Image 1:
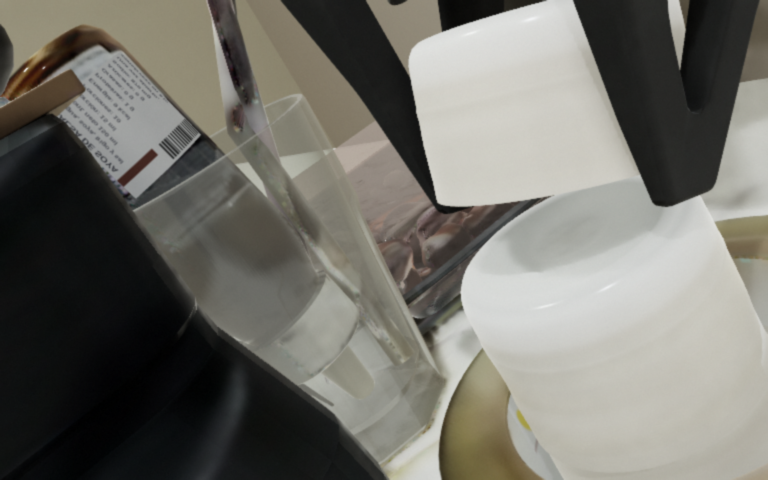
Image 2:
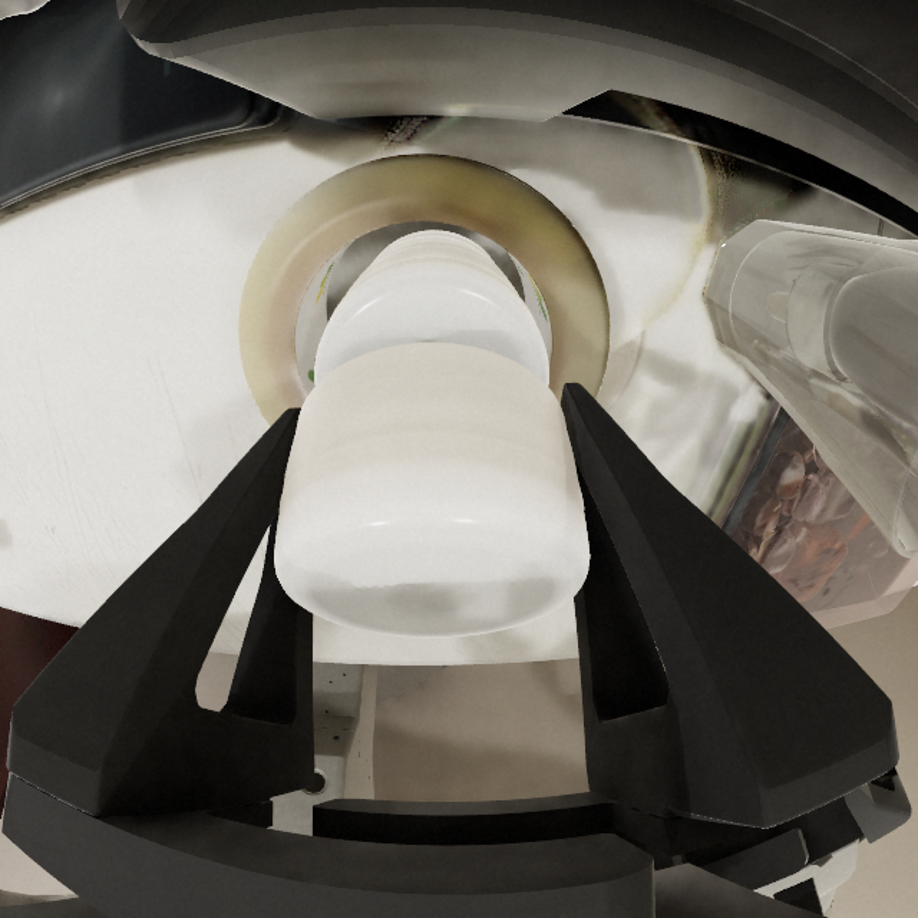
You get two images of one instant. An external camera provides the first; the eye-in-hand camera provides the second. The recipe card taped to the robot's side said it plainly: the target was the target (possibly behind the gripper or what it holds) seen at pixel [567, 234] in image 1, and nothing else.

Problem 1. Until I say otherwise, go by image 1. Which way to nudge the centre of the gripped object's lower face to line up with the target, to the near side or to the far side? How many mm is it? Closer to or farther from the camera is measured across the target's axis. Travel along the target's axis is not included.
near side, 4.2 mm

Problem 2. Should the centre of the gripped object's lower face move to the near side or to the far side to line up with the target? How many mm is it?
near side, 4.2 mm

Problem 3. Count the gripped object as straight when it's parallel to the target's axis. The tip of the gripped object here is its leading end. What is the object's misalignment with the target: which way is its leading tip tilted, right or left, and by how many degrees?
Left, 15 degrees

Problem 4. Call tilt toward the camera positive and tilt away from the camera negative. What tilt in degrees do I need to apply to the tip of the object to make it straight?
-12°

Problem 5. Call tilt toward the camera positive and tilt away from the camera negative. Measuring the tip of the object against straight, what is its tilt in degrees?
+12°
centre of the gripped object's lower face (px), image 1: (565, 170)
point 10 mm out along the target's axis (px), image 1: (546, 194)
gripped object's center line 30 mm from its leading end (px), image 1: (535, 23)
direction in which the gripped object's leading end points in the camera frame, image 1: [0.24, 0.96, 0.17]
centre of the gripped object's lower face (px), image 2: (431, 448)
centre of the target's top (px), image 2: (431, 393)
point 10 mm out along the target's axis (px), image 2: (431, 415)
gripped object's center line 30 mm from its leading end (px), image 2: (432, 591)
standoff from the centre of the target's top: 11.1 mm
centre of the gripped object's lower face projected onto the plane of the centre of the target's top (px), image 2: (431, 421)
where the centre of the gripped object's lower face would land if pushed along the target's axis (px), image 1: (587, 215)
